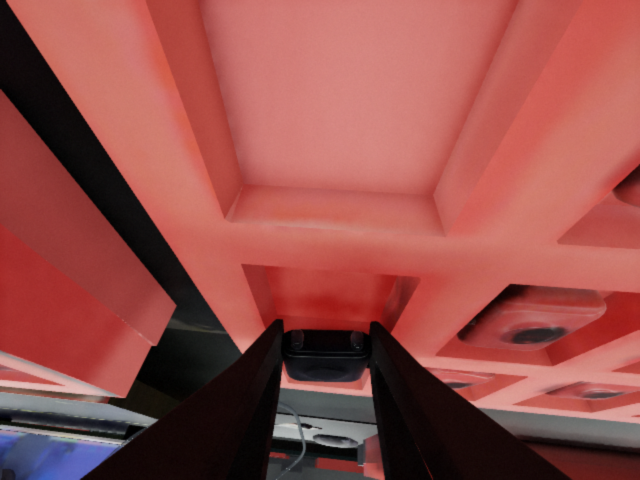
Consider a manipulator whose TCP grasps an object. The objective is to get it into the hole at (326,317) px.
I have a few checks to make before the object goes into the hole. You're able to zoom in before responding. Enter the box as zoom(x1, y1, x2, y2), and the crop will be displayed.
zoom(210, 130, 530, 450)
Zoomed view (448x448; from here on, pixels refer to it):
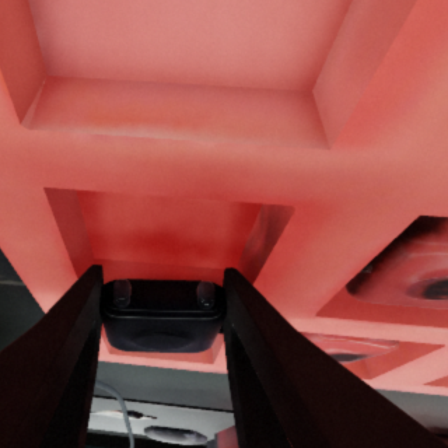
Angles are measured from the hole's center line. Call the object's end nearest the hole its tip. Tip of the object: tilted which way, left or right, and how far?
4° to the left
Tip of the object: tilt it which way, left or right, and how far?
4° to the right
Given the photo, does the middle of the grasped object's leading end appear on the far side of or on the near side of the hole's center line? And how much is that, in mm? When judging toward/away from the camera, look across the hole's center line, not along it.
Far side, 27.9 mm
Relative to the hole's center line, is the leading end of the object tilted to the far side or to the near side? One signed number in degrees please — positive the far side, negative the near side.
+1
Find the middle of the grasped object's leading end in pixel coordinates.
(161, 305)
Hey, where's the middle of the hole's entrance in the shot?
(163, 261)
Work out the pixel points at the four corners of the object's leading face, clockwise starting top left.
(98, 276), (229, 279), (210, 327), (110, 324)
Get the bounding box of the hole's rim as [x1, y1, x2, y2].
[40, 184, 298, 310]
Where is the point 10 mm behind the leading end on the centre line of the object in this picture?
(161, 340)
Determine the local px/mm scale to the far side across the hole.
1.7
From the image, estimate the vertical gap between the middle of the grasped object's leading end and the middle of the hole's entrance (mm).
1.4 mm
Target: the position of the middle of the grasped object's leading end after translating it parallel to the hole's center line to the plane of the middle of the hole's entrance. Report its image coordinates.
(162, 300)
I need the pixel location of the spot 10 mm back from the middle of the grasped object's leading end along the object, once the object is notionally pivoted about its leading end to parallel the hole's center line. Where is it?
(159, 340)
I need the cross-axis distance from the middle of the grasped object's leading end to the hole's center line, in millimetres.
27.9 mm
